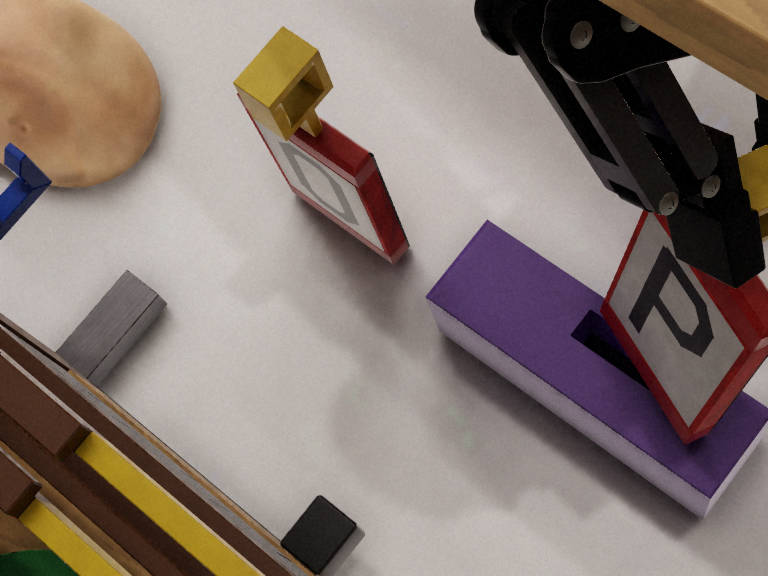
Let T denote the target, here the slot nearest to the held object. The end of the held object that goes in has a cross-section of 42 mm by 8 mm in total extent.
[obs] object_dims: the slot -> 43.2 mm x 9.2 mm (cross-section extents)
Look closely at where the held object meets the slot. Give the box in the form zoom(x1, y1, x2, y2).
zoom(328, 70, 768, 510)
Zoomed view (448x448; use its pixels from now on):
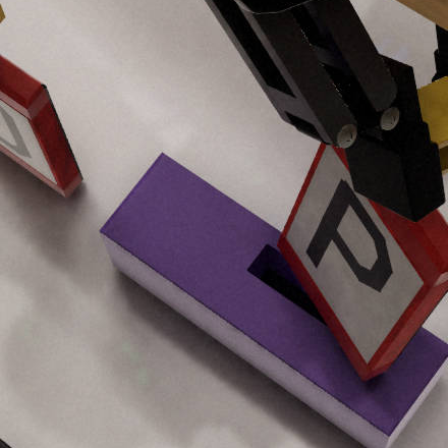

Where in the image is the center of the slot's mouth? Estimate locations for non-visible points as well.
(325, 303)

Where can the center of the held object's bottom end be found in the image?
(331, 306)

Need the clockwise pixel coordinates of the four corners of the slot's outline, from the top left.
(267, 243), (406, 338), (385, 366), (246, 270)

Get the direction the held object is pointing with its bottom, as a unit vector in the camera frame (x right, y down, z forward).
[-0.04, 0.44, 0.90]

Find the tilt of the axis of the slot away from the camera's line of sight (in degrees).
16 degrees

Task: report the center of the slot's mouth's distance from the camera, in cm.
35.8 cm

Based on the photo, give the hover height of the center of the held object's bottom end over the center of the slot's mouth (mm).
3.4 mm

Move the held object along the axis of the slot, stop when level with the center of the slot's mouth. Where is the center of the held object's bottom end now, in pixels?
(330, 310)

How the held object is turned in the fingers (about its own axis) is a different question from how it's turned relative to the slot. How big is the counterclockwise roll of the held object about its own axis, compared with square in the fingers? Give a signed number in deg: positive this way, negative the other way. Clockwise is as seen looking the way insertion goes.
-8

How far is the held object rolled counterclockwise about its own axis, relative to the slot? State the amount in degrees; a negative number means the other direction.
-24

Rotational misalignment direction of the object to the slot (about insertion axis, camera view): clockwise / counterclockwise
clockwise

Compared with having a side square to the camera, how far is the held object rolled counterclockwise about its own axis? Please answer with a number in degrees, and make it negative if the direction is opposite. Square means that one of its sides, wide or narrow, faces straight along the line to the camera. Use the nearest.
-31

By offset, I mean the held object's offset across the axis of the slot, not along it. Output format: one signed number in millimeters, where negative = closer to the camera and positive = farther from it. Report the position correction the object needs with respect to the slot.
1.6

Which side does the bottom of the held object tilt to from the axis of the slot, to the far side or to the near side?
near side

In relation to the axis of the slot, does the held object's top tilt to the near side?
no

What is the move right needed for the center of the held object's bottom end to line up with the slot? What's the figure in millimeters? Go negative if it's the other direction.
-1.6

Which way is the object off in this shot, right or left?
It's off to the right.

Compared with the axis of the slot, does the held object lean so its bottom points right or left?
left

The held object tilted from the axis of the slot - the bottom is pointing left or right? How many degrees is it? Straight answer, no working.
left, 10 degrees
